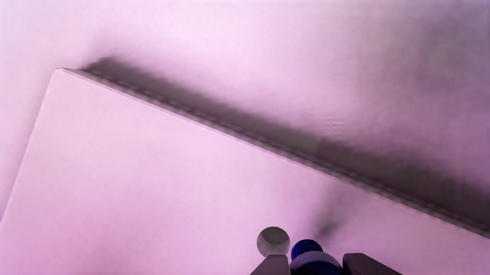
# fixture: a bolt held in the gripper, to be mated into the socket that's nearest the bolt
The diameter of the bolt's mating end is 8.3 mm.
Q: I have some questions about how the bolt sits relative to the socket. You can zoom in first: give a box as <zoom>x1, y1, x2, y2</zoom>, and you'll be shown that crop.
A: <zoom>210, 115, 370, 275</zoom>
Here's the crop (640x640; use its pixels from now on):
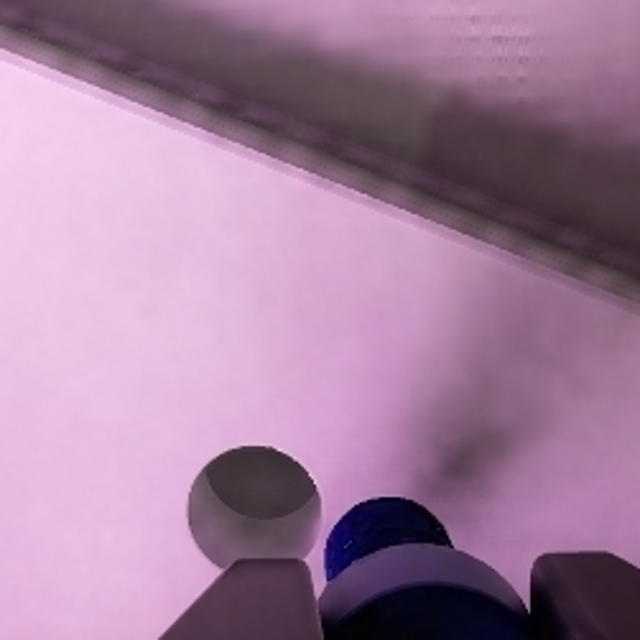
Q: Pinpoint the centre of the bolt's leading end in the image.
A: (387, 558)
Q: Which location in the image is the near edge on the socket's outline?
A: (258, 446)
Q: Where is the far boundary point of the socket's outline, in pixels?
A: (251, 577)
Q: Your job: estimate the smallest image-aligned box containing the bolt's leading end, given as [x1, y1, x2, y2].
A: [323, 494, 452, 621]
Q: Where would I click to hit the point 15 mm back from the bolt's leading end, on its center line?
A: (407, 627)
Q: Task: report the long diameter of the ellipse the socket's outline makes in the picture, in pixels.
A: 133 px
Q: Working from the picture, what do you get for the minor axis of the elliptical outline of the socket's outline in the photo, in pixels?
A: 128 px
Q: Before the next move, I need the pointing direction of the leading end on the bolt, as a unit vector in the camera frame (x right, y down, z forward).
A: [0.05, -0.03, 1.00]
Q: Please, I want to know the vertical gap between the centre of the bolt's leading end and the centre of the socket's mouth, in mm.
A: 6.7 mm
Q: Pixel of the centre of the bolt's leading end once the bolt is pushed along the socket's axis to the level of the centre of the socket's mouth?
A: (386, 528)
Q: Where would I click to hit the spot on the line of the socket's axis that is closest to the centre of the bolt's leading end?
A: (250, 541)
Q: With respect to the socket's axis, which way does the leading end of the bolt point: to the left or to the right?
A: left
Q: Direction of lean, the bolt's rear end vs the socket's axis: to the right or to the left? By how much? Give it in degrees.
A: right, 3°
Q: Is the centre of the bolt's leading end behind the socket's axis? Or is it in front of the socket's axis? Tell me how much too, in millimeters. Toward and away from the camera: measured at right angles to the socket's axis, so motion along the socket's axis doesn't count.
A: behind, 0.4 mm
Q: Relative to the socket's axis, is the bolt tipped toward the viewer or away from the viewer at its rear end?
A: toward
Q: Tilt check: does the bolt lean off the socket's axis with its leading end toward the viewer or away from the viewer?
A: away
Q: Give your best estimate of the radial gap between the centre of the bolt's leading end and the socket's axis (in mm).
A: 8.9 mm
